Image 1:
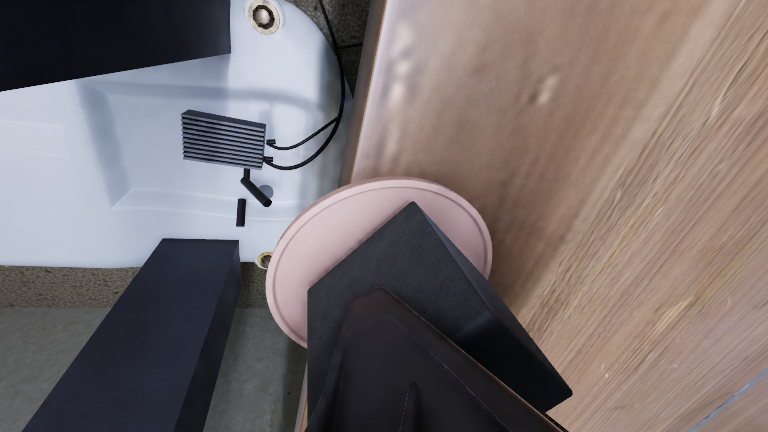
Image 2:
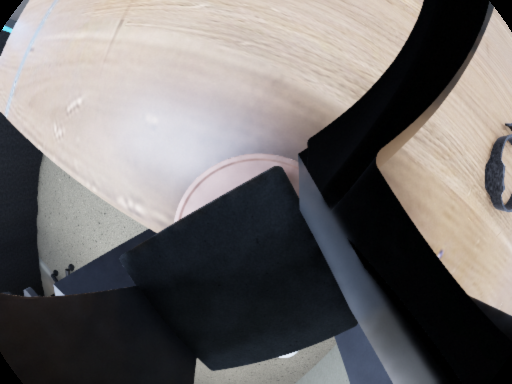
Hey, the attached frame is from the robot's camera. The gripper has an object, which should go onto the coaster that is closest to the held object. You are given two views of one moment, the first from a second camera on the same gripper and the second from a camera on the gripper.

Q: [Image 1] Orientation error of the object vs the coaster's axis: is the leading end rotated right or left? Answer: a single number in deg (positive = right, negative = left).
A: 0

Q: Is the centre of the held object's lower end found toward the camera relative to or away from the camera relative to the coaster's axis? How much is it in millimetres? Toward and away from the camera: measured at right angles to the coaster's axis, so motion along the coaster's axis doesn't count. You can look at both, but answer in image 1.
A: toward, 2.1 mm
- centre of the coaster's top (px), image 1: (386, 283)
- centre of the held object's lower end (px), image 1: (401, 282)
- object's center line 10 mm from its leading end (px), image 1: (408, 300)
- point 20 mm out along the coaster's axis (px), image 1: (398, 321)
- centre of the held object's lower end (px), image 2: (252, 239)
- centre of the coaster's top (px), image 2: (258, 246)
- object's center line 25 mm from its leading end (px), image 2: (246, 261)
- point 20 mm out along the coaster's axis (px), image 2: (256, 264)
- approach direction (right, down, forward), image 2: [0.06, -0.13, 0.99]
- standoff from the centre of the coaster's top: 4.6 mm
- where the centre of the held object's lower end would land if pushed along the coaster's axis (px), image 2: (253, 236)
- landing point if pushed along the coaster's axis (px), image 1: (398, 274)
